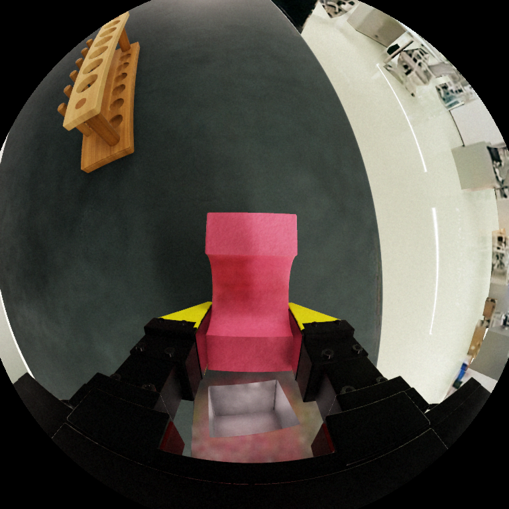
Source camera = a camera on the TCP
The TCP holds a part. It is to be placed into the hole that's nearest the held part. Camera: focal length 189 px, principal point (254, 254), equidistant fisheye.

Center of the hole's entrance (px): (249, 406)
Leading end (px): (249, 355)
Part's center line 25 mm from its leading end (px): (250, 315)
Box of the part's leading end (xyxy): [206, 342, 292, 370]
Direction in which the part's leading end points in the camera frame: [-0.02, 1.00, -0.07]
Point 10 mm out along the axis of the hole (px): (248, 394)
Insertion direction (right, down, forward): [0.00, 1.00, 0.05]
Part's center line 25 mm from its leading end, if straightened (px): (249, 317)
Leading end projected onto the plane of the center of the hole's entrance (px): (249, 385)

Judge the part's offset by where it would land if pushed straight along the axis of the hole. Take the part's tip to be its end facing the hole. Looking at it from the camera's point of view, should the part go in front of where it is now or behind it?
front

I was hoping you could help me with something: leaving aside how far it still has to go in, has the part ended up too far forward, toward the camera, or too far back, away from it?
back

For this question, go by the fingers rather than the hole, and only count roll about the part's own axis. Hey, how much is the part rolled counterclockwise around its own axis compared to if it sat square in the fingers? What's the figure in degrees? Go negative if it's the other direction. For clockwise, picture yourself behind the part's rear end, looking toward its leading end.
0

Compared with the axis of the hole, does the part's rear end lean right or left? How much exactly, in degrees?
1 degree right

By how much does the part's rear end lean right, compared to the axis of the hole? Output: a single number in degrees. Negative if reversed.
1

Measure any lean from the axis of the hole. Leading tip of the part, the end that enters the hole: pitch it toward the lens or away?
Away

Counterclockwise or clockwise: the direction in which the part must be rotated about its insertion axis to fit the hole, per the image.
counterclockwise

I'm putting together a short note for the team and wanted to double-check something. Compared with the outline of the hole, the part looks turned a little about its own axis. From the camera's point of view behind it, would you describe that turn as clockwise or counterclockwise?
Clockwise
